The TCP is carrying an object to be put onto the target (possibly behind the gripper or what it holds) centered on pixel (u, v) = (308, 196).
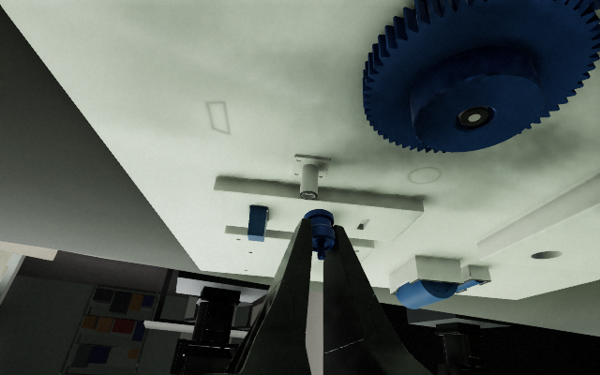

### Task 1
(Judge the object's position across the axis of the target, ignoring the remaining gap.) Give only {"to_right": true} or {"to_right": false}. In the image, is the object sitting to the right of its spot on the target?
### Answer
{"to_right": true}

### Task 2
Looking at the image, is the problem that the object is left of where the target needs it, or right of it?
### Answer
It's right of it.

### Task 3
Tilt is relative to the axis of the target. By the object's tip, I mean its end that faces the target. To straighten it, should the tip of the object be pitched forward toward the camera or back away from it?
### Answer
The tip should be pitched forward toward the camera.

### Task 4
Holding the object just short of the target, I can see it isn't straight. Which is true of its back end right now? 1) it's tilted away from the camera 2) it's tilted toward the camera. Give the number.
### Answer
2

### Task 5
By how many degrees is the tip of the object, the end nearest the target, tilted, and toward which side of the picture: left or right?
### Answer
5.2° to the left

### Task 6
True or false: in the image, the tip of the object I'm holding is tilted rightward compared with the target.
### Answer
False

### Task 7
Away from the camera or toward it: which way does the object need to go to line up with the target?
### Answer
toward

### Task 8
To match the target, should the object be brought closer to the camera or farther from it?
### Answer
Closer

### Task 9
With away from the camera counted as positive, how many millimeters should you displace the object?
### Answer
-9.1 mm
